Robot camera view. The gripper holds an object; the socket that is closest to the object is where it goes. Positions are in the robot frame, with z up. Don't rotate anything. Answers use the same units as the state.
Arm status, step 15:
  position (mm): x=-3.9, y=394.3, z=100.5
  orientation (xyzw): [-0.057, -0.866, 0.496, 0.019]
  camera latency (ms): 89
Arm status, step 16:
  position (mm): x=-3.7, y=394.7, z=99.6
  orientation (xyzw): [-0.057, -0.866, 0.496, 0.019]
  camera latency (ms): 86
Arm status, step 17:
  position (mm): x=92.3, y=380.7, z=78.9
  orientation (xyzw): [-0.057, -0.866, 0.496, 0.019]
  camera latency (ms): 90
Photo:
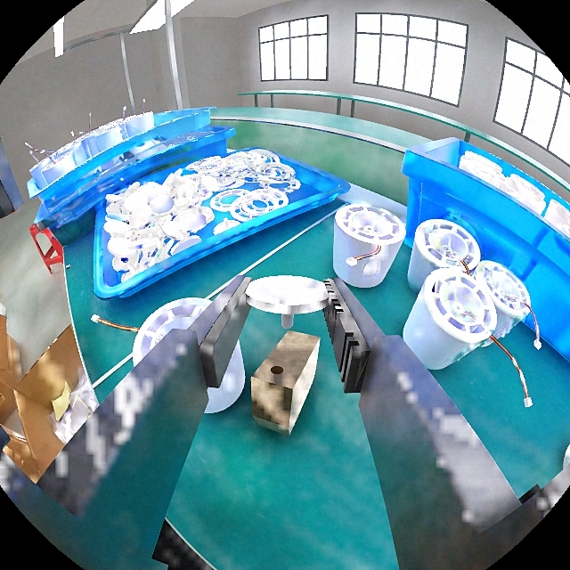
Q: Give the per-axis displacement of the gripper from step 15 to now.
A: x=96.2, y=-13.6, z=-21.6
